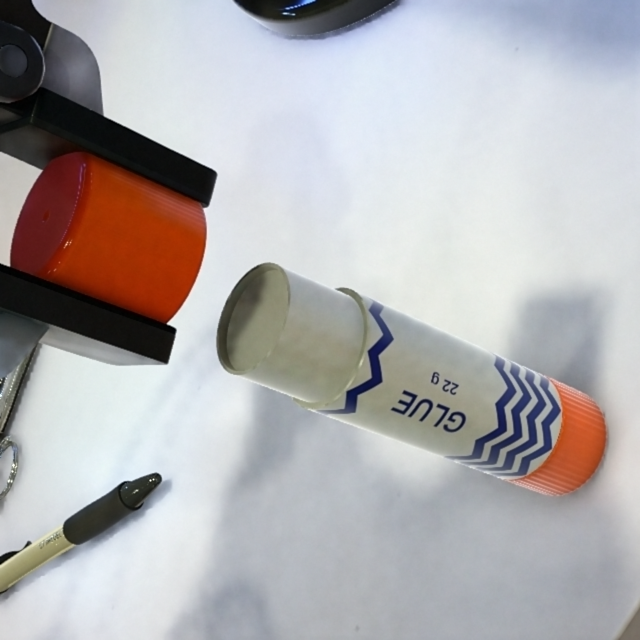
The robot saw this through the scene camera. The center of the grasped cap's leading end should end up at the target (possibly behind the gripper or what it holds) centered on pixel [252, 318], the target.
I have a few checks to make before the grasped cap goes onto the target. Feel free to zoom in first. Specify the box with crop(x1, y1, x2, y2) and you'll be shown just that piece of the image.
crop(0, 80, 390, 470)
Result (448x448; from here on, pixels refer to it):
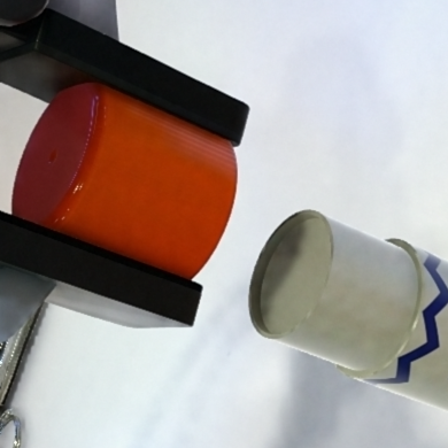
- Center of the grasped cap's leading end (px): (188, 213)
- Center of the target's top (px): (289, 273)
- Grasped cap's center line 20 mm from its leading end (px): (78, 167)
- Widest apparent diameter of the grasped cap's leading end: 169 px
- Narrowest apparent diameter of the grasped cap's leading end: 78 px
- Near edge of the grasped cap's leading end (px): (227, 228)
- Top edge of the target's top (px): (315, 210)
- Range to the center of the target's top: 23.3 cm
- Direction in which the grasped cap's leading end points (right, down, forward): [0.75, 0.32, 0.58]
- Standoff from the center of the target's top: 24 mm
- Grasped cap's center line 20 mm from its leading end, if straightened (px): (79, 168)
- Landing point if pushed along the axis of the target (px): (305, 261)

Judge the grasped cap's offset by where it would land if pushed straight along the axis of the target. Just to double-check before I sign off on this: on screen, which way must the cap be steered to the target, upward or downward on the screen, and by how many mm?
Downward, 3 mm

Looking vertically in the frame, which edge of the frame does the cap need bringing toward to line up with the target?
The bottom edge

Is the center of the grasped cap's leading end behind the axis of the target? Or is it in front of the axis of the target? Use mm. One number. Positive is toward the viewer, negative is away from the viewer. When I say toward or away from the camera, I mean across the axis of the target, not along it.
3

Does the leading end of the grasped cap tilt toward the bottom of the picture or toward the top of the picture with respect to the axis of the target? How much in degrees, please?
0°
